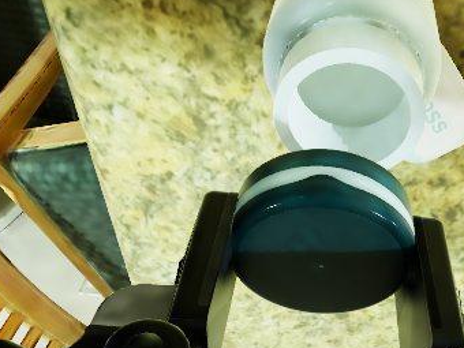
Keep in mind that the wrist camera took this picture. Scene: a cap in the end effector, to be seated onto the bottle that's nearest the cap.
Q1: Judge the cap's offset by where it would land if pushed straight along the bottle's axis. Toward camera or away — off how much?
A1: 9 mm away from the camera.
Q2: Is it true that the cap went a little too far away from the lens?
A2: Yes
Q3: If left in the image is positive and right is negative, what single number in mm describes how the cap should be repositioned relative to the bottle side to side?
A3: -4 mm
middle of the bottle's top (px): [349, 120]
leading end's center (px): [324, 216]
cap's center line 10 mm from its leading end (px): [322, 249]
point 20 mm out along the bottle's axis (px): [345, 172]
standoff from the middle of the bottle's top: 25 mm
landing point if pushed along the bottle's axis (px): [331, 148]
